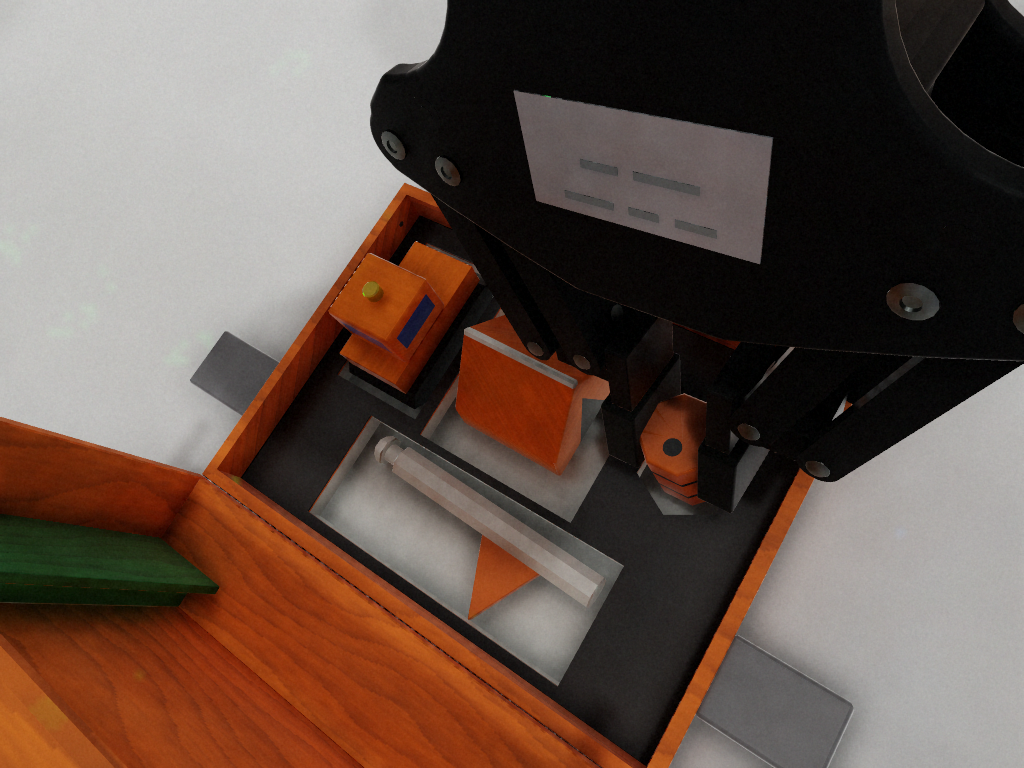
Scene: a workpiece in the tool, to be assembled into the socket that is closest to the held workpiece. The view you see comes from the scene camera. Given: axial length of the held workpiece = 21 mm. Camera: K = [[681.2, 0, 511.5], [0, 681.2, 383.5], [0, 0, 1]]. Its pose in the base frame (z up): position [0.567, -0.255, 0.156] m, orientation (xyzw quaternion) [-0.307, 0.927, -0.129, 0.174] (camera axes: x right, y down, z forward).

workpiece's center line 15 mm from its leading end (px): (684, 444)
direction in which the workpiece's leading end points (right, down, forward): [0.36, 0.41, 0.84]
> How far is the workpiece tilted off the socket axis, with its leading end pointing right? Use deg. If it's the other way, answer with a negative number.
7.0
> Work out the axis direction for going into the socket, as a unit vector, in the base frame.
[0.00, 0.00, -1.00]
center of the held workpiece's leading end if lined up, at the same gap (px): (686, 469)
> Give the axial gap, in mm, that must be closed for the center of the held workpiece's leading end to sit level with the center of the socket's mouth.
Can't tell exactly when looking along the axis: probably 0 to 10 mm. A side view would help.
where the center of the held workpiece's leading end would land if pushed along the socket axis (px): (695, 469)
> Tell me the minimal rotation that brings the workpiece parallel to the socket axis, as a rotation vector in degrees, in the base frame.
[1, -8, 0]
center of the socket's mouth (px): (686, 471)
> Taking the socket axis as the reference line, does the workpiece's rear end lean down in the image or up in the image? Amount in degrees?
4.5° up
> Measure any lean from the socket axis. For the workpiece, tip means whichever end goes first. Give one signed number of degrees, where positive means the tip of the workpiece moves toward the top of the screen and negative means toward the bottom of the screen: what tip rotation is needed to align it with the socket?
4.5
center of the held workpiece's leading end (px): (695, 468)
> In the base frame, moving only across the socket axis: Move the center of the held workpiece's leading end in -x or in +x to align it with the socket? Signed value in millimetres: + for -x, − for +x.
-1.2
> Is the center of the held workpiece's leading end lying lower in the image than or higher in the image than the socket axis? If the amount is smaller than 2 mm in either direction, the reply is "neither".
neither
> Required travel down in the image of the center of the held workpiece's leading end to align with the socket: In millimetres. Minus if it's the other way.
0.2
